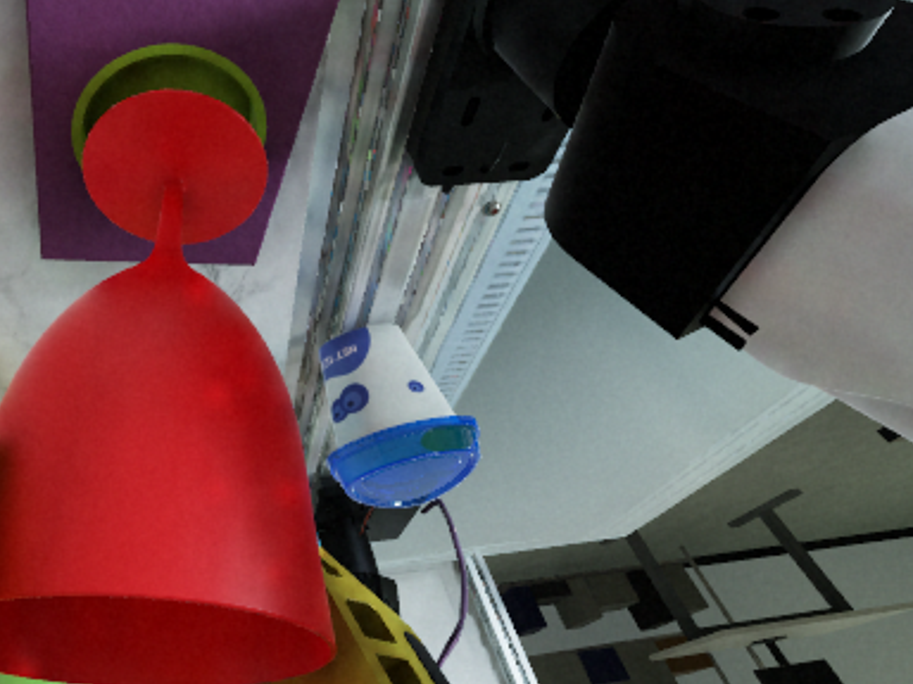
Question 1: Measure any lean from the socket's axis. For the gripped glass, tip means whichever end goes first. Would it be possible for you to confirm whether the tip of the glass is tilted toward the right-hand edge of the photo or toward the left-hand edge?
It is tilted toward the right-hand edge.

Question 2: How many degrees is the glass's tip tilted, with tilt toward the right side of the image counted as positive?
8°
